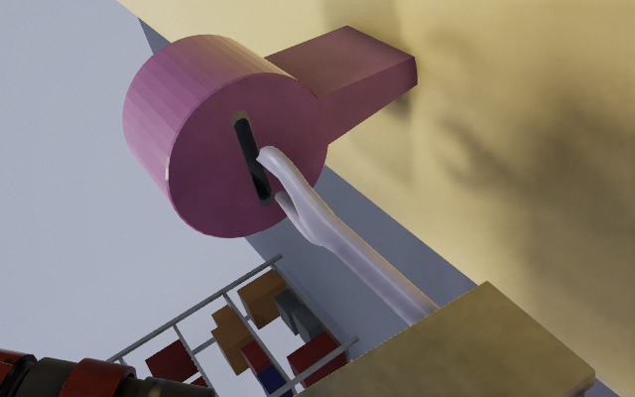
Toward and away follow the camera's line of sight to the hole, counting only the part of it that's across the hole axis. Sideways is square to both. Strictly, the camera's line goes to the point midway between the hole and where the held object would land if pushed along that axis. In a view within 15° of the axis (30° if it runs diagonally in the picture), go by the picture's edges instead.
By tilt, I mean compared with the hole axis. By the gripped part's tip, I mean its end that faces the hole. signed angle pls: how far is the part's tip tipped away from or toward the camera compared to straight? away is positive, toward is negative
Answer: +5°
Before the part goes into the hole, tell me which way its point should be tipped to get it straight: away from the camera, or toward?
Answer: Toward
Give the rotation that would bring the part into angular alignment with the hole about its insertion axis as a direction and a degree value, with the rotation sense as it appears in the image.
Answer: clockwise 4 deg
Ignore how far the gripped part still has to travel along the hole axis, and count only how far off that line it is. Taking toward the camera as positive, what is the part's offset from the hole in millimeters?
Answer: 4.4 mm
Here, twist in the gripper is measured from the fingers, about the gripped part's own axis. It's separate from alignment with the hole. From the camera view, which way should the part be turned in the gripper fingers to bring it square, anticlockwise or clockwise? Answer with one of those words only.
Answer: clockwise
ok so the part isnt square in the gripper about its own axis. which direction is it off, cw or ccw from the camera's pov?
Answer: ccw
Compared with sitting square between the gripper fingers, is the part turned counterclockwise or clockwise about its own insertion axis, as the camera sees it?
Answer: Counterclockwise
